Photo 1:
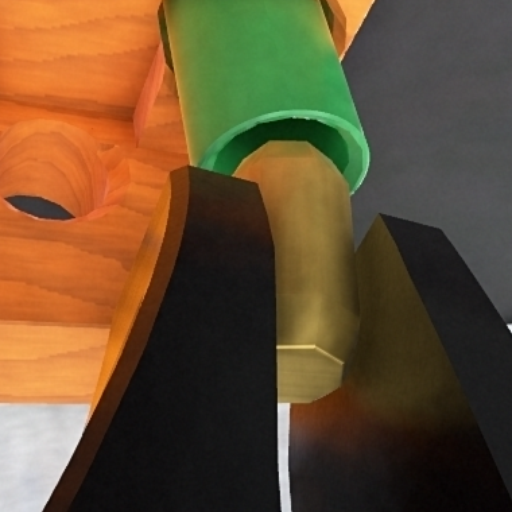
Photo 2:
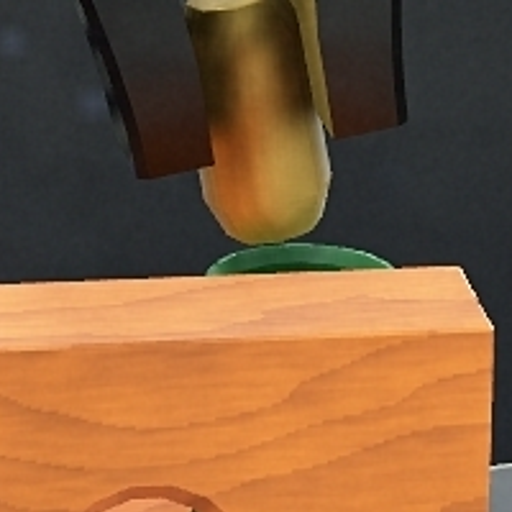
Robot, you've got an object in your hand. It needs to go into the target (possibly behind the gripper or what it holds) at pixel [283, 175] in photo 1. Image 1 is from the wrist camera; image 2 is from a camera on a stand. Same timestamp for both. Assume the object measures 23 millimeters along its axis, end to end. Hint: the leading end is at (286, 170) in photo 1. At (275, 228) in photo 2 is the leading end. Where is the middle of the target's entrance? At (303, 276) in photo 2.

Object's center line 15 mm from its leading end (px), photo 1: (289, 296)
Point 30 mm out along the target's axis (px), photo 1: (352, 451)
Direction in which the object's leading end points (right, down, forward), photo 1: [-0.05, -0.71, 0.70]
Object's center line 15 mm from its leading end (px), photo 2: (246, 75)
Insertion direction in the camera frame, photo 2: [-0.01, 0.92, 0.39]
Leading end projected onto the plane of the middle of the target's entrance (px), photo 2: (275, 261)
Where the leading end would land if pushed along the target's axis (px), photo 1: (280, 145)
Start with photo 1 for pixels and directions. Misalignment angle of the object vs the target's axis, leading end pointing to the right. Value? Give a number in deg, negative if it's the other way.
+9.0
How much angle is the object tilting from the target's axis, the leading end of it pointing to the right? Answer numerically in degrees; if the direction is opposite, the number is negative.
+9.0
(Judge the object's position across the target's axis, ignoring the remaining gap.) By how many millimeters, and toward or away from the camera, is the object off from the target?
4.6 mm toward the camera.
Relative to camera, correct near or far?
Far
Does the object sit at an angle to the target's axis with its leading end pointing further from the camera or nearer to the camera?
Further
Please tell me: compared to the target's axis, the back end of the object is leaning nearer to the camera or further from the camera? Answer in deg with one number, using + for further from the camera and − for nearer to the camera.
-6.2
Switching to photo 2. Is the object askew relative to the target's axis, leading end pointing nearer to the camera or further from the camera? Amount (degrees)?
1.2 deg further
